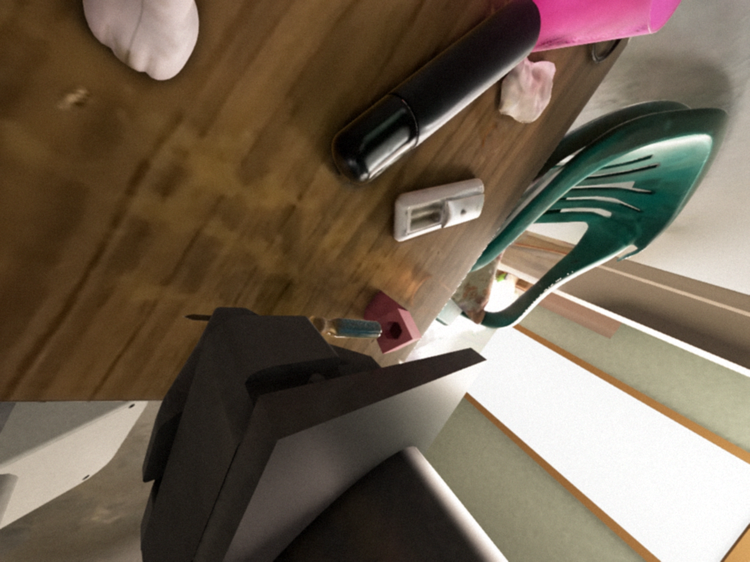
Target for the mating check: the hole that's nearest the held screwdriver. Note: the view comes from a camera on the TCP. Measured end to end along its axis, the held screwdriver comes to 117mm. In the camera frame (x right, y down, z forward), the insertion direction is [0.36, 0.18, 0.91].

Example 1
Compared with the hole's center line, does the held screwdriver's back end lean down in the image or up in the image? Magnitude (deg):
Up, 3°

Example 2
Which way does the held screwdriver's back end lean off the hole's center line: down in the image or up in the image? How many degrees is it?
Up, 3°

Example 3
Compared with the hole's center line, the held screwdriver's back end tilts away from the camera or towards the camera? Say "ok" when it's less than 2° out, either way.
Away

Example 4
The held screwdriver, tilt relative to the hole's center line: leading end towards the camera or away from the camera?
Towards

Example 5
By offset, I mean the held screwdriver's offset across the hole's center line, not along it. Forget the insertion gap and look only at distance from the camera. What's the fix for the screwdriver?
Move it toward the camera.

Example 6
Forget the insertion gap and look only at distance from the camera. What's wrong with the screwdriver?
Too far from the camera.
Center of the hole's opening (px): (392, 330)
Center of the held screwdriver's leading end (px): (377, 330)
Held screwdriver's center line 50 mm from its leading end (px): (318, 326)
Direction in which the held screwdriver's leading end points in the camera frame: [0.74, 0.18, 0.64]

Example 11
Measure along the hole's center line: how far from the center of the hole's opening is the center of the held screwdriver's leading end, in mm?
Unclear from this far: about 5 to 26 mm. A closer look would help.
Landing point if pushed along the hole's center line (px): (385, 330)
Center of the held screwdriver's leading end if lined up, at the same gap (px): (385, 330)
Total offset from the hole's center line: 6.1 mm
